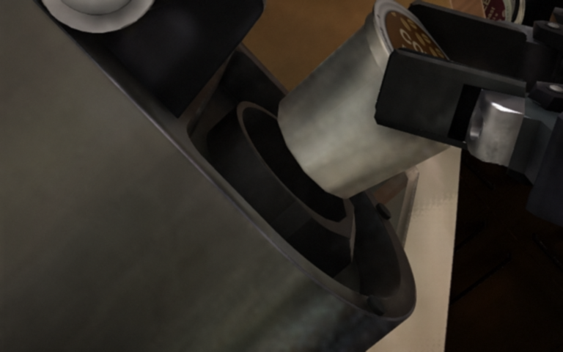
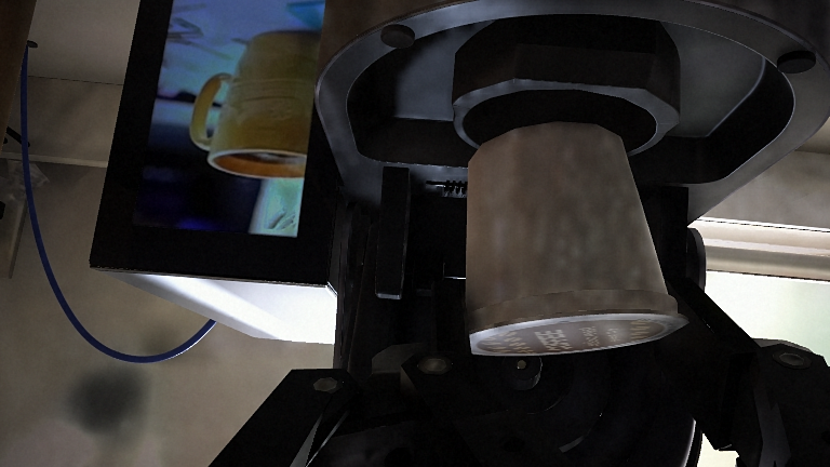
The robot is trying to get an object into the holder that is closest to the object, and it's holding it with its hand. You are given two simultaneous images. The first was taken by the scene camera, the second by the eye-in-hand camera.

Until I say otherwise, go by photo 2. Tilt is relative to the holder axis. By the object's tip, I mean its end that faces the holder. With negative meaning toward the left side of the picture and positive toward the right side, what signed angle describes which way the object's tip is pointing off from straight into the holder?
-8.6°

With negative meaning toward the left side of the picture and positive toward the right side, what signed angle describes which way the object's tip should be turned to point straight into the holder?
+8.6°

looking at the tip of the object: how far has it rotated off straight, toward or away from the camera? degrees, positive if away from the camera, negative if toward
+2.4°

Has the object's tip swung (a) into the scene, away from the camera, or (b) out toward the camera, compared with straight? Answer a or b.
a

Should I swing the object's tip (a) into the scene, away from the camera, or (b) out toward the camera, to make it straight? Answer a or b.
b

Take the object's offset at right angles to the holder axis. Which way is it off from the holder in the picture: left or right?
Left

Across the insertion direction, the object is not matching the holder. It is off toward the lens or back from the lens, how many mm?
Toward the lens, 2 mm.
